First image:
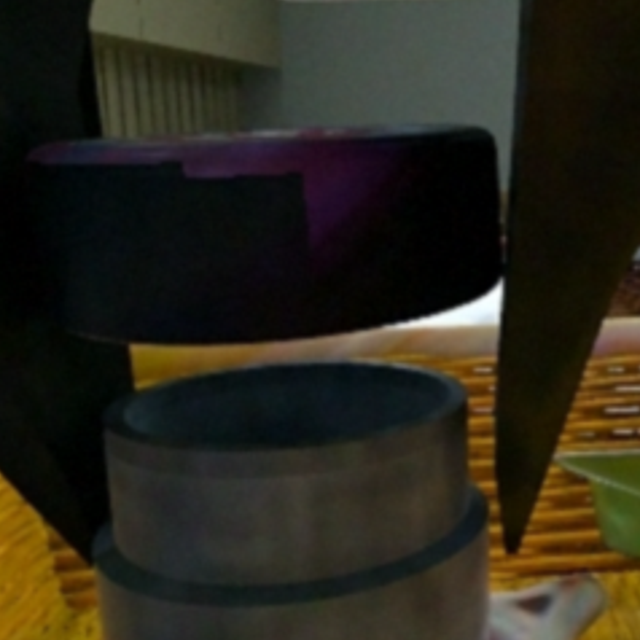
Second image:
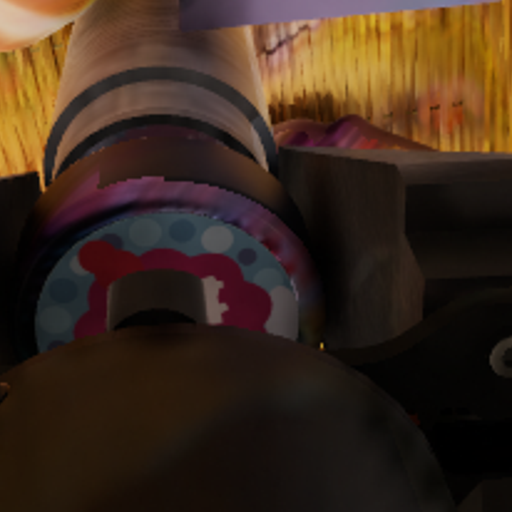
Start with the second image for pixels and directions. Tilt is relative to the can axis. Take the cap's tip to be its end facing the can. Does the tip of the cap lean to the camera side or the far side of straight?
It leans to the far side, by 5°.
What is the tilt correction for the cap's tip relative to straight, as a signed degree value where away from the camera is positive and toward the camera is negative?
-5°
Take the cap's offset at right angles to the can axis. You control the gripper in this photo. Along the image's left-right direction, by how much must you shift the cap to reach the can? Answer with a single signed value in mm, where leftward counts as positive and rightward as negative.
+0.7 mm
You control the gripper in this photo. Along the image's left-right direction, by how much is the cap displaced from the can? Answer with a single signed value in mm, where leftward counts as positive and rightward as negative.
-0.7 mm
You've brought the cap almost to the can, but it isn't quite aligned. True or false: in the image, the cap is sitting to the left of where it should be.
False
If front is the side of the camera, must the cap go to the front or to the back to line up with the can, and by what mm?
To the front, 3.1 mm.
